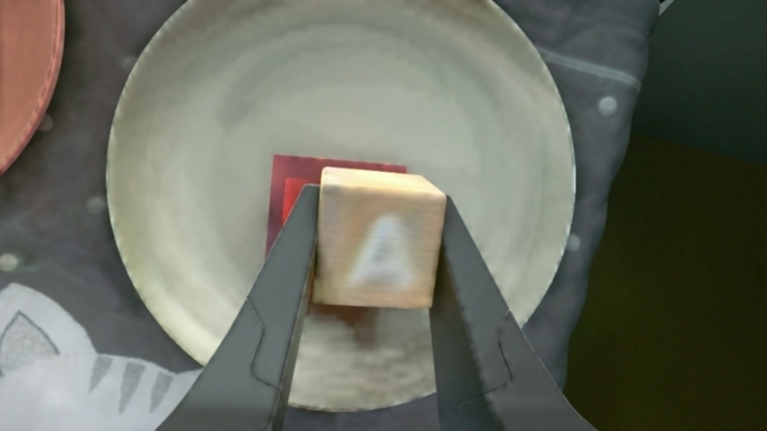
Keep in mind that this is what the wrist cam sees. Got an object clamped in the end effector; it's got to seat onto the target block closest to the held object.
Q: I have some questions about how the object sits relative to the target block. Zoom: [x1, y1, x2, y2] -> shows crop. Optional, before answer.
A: [210, 30, 560, 380]
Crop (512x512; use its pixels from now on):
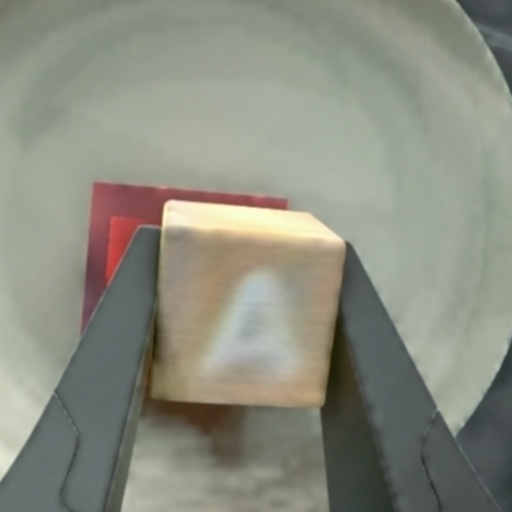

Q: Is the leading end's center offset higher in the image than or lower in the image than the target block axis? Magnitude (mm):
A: Higher, 3.6 mm

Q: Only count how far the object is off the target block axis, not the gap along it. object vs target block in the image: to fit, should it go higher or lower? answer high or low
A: low

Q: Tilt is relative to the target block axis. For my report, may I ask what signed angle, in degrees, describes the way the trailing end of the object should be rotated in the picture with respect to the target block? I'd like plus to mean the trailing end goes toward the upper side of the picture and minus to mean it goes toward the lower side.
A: +12°

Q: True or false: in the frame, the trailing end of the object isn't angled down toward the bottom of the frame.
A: False

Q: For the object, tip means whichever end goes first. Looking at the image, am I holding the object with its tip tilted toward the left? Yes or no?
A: Yes

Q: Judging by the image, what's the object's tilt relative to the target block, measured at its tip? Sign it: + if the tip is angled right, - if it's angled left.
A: -4°

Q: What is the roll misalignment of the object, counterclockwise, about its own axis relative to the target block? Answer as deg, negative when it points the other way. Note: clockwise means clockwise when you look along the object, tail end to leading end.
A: 0
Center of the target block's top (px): x=177, y=293
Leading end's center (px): x=232, y=277
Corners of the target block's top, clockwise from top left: x=110, y=215, x=255, y=228, x=242, y=371, x=98, y=359
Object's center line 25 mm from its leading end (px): x=244, y=314
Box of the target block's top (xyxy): [98, 215, 255, 371]
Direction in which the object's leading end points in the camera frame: [-0.11, -0.24, 0.97]
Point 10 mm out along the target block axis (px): x=173, y=297

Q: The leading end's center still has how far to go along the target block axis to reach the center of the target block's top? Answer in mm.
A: Hard to tell when looking along the axis: about 0 to 8 mm. A look from the side would help.
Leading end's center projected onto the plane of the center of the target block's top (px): x=232, y=276
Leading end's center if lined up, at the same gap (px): x=174, y=295
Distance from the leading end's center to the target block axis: 12.0 mm
